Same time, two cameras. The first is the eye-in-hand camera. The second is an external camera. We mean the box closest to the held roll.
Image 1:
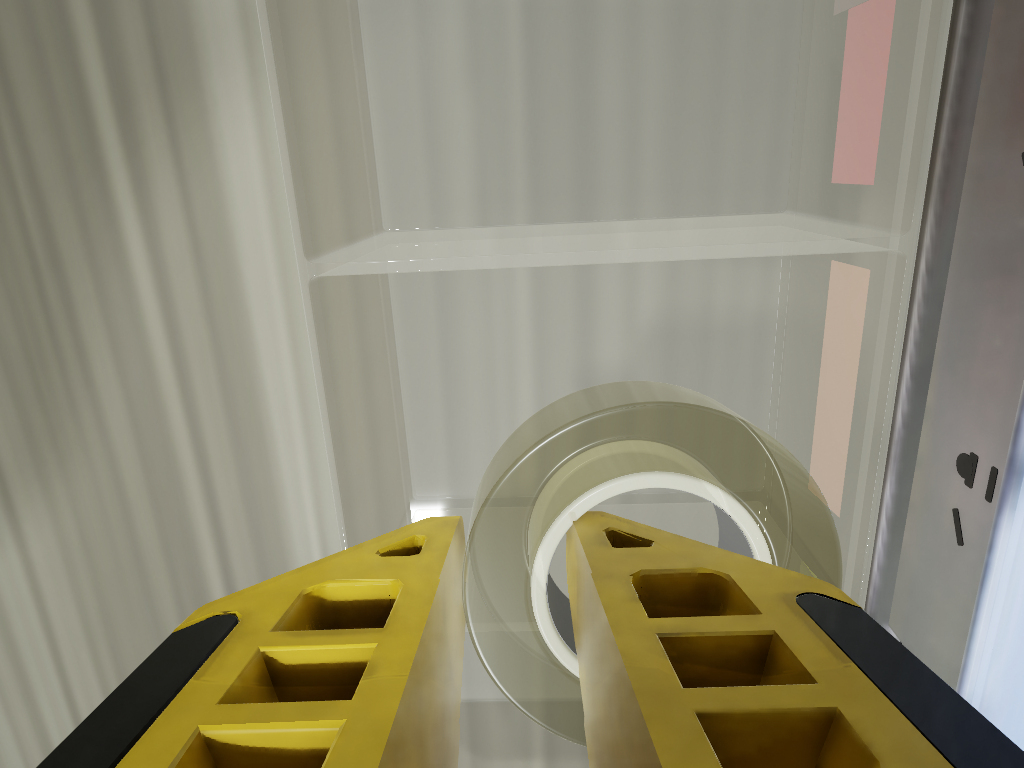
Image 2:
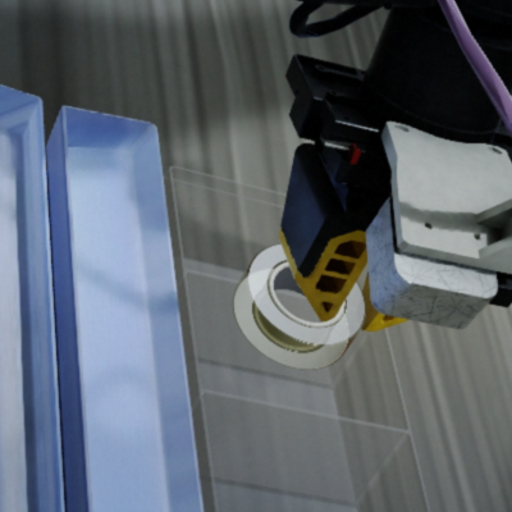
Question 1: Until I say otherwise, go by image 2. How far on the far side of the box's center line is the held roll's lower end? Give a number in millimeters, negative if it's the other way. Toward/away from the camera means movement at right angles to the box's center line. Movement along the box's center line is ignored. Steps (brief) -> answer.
Image 2: leading end at (291, 318), box at (296, 350)
Image 1: leading end at (629, 538), box at (600, 460)
Let g be the gap along the axis, d the offset away from image 2's camera, and s the offset to the right in image 2
s ≈ -8.8 mm
In image 2 it looks 10.5 mm out along the axis: 0.79 g + 0.62 d = 10.5
In image 1 it looks 2.2 mm across the axis (right is positive): -0.62 d - 0.78 s = 2.2
Solving: g = 7.4 mm, d = 7.5 mm
Answer: 7.5
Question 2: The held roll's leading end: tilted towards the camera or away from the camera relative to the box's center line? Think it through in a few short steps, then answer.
If it were straight, the held roll would be seen about 52° from end-on
It's seen about 44° from end-on
Its rear end leans 52 - 44 = 8° towards the camera, so its leading end points away from the camera
Answer: Away
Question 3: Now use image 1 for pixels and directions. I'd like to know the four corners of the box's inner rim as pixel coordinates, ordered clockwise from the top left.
(305, 275), (909, 248), (857, 619), (358, 626)
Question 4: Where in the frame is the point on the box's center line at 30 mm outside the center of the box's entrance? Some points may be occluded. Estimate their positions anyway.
(621, 560)
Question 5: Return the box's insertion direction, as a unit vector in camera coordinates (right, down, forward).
[0.04, -0.32, 0.95]
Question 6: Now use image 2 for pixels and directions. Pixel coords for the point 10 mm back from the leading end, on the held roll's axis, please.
(300, 303)
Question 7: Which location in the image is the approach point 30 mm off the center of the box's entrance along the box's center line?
(326, 301)
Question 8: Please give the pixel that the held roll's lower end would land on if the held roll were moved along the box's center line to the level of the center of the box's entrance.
(284, 330)
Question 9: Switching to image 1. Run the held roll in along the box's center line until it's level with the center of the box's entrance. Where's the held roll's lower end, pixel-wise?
(624, 515)
